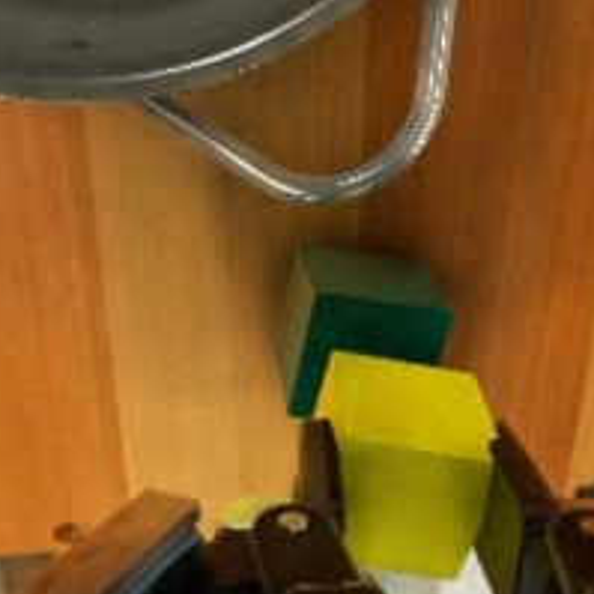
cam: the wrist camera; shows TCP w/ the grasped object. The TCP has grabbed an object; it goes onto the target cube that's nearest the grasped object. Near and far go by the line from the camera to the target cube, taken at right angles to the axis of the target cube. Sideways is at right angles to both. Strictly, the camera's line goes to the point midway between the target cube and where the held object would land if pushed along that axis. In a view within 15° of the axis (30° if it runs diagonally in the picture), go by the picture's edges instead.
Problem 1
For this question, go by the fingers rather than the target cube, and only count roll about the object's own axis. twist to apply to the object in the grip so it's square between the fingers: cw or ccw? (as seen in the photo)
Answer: ccw
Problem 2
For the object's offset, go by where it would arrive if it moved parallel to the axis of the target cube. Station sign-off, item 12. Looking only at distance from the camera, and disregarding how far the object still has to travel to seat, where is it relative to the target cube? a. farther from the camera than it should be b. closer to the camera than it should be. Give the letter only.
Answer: a
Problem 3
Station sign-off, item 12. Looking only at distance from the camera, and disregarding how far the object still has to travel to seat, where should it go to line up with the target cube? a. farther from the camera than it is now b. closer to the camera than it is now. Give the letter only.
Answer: b
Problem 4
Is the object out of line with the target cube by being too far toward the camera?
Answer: No
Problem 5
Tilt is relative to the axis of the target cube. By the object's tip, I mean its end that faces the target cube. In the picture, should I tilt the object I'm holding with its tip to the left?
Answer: Yes
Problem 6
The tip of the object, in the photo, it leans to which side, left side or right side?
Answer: right
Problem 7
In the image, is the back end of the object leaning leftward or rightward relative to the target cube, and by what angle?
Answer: Leftward, 6.0°
